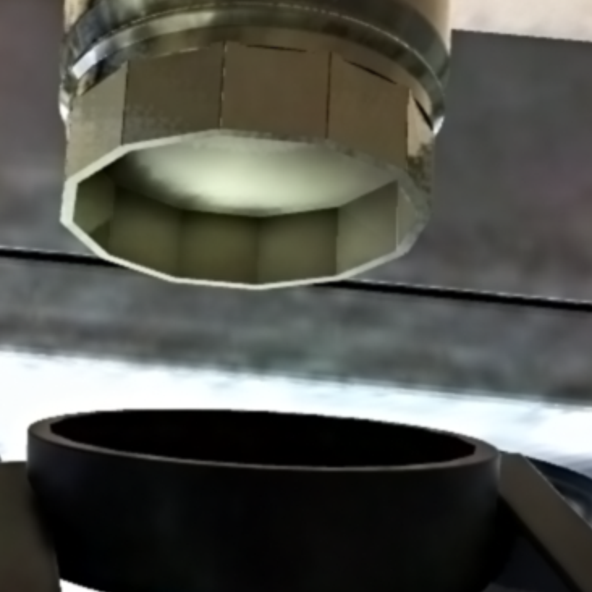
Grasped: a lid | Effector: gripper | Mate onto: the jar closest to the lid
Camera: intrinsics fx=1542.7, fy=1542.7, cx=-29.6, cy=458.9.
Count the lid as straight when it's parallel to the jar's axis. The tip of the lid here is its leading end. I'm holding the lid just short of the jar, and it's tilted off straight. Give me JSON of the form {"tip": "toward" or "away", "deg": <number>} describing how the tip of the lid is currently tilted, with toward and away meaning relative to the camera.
{"tip": "toward", "deg": 24}
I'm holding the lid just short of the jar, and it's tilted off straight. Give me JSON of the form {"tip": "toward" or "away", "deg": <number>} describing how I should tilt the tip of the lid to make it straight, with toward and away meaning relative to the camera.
{"tip": "away", "deg": 24}
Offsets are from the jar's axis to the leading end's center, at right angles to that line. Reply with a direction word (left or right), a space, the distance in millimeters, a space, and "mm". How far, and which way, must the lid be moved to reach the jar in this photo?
left 3 mm
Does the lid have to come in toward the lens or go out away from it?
out
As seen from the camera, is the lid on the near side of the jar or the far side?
near
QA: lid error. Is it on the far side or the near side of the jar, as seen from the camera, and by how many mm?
Near side, 8 mm
